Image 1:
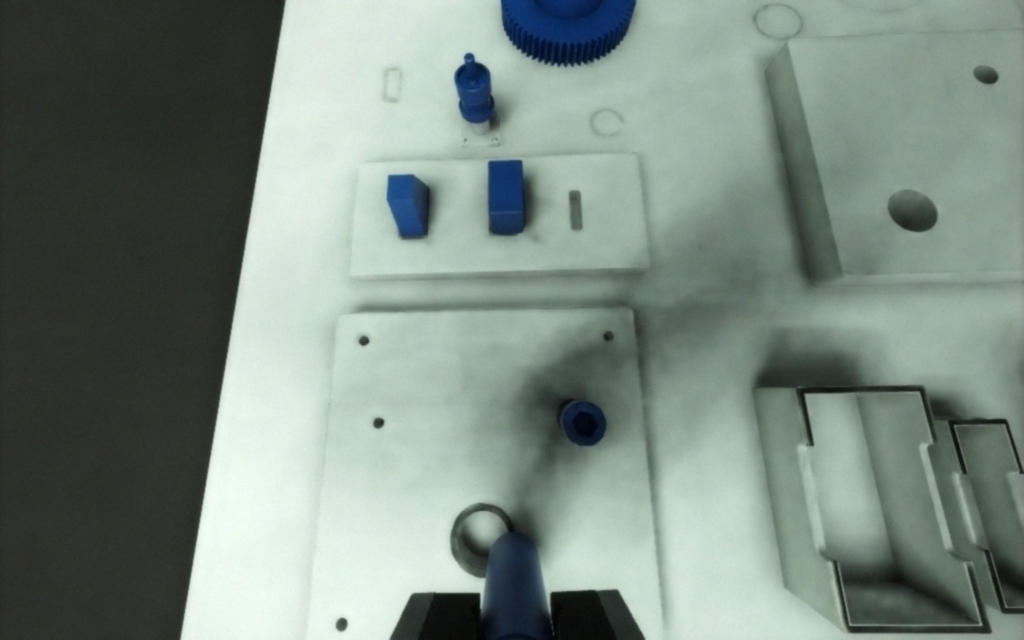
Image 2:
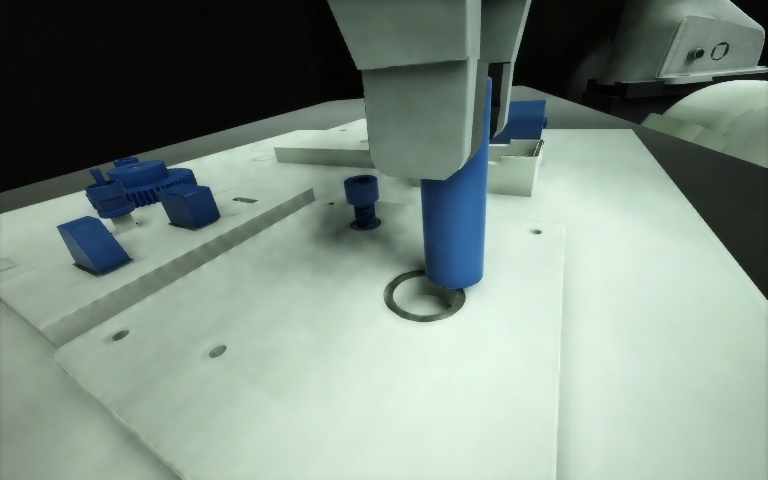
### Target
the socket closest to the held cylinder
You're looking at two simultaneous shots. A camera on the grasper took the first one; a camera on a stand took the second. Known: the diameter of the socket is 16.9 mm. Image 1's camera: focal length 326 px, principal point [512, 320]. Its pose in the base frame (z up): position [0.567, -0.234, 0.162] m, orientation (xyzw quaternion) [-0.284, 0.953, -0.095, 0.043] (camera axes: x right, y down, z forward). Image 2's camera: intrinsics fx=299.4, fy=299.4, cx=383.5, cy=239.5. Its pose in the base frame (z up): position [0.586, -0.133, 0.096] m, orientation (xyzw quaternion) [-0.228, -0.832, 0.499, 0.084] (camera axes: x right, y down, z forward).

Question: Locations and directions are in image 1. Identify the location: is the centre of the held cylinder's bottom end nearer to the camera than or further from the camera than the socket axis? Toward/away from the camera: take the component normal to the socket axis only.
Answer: Further
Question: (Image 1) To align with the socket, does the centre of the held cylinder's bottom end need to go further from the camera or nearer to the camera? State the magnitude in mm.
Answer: Nearer, 3.4 mm
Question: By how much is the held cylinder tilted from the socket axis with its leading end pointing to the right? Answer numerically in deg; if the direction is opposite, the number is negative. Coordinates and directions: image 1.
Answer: -1
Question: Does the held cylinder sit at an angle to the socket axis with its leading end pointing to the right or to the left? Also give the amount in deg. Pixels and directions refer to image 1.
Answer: Left, 1°
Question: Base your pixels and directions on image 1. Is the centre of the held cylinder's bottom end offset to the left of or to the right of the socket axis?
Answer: Right
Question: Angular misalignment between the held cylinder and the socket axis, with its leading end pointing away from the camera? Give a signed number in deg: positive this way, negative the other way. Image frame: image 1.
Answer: +2
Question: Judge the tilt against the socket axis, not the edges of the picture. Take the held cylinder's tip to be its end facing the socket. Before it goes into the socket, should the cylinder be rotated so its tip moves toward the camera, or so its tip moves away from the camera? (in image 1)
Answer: It should be rotated so its tip moves toward the camera.
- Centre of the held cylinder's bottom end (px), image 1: [513, 559]
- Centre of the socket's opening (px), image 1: [483, 539]
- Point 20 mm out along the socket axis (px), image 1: [474, 574]
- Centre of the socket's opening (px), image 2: [424, 292]
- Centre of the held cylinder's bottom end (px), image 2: [453, 273]
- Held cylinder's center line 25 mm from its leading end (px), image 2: [453, 189]
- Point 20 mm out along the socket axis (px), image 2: [422, 227]
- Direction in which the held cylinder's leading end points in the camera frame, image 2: [0.11, 0.89, 0.45]
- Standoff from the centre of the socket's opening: 1.2 mm
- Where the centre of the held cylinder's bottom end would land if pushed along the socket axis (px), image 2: [453, 276]
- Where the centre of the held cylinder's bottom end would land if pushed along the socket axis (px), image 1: [513, 557]
